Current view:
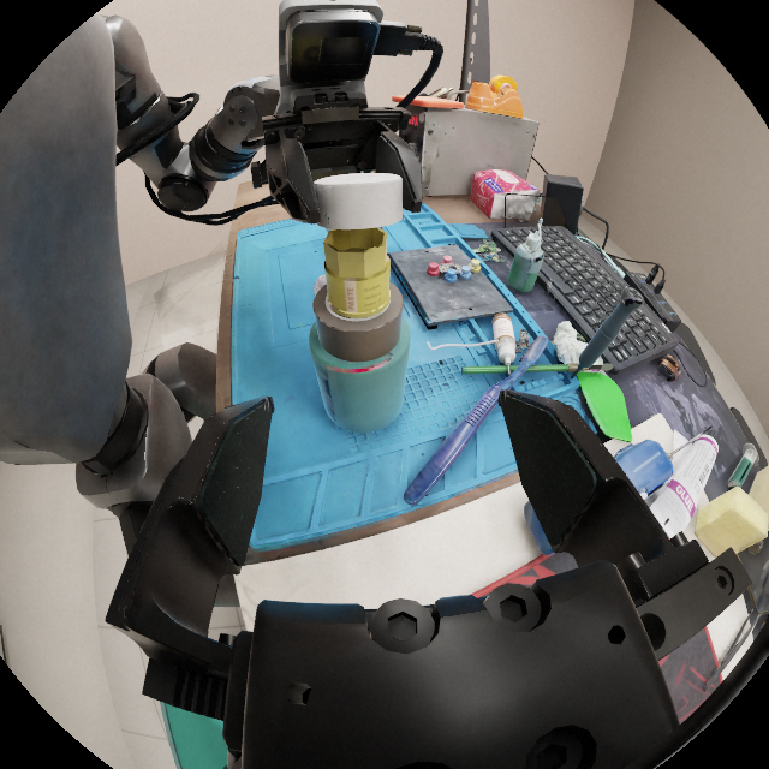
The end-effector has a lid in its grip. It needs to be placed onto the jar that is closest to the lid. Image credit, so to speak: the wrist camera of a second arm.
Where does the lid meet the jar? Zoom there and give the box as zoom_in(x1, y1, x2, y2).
zoom_in(300, 130, 500, 330)
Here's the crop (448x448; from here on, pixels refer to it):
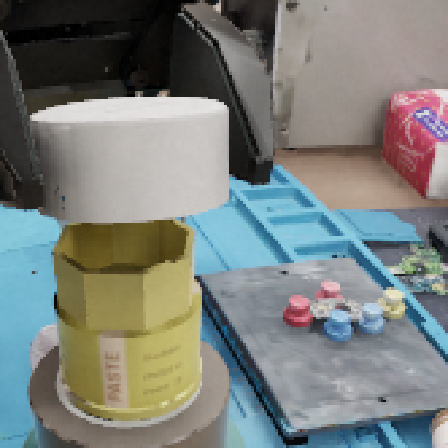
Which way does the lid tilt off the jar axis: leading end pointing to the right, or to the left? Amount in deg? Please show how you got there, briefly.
Leading end at (132, 197)
10 mm back along its center line: (129, 145)
If it were straight, that would be at (131, 148)
The difference has a component of 1.3 px to the left
At about 5.77 px/mm, that's 1.3 / 5.77 = 0.2 mm
Its tail end leans asin(0.2 / 10) = 1° that way, so its leading end points to the right
So: 1° right
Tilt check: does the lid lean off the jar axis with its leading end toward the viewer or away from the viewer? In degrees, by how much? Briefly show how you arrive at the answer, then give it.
Leading end at (132, 197)
10 mm back along its center line: (129, 145)
If it were straight, that would be at (131, 148)
The difference has a component of 3.9 px away from the viewer
At about 1.95 px/mm, that's 3.9 / 1.95 = 2.0 mm
Its tail end leans asin(2.0 / 10) = 12° that way, so its leading end points toward the viewer
So: 12° toward
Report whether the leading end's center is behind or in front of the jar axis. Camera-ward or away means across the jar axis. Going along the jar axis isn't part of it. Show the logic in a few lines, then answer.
Leading end at (132, 197), jar at (125, 239)
Gap along the axis ≈ 16.2 mm
Pushed straight on, it lands at (135, 271)
Its miss has a component of 32.6 px toward the viewer
Scale that way ≈ 2.38 px/mm
Offset = 32.6 / 2.38 = 13.7 mm
So: In front
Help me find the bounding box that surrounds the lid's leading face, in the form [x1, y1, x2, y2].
[36, 178, 229, 223]
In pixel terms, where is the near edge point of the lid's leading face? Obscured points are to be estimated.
(133, 222)
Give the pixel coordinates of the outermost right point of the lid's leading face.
(228, 193)
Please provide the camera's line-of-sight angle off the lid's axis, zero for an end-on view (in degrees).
76
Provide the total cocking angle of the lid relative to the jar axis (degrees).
12
